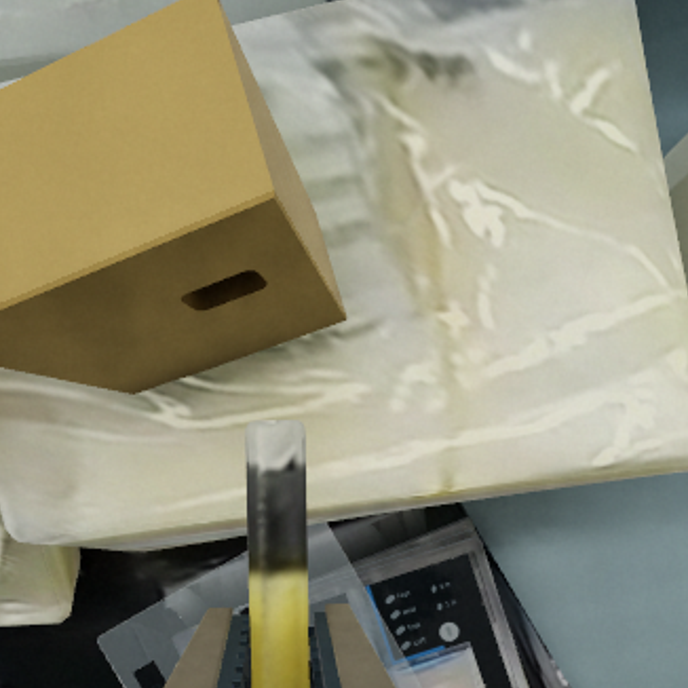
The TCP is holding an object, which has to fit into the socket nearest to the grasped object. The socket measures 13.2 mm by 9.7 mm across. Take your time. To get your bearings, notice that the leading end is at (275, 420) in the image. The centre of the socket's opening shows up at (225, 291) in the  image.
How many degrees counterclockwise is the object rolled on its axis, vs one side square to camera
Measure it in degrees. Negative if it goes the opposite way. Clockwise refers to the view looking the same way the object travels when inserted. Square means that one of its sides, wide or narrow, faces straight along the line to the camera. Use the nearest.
1
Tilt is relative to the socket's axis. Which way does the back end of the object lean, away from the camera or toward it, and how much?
Away from the camera, 3 degrees.
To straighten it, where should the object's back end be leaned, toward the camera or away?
It should be leaned toward the camera.
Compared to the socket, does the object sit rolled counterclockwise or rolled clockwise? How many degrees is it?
clockwise, 14 degrees
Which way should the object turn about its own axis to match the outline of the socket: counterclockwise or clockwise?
counterclockwise
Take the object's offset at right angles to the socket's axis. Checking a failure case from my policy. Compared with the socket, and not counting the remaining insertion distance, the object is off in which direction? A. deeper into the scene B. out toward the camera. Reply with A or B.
A
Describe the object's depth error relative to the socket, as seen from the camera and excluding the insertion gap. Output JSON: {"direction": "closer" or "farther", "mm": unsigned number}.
{"direction": "farther", "mm": 3}
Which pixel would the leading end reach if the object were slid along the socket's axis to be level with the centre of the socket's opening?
(237, 295)
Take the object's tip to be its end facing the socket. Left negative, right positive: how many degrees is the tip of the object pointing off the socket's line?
16°
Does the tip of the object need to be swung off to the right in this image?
No.
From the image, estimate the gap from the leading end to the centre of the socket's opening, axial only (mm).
22 mm
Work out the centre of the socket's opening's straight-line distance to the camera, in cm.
10.0 cm
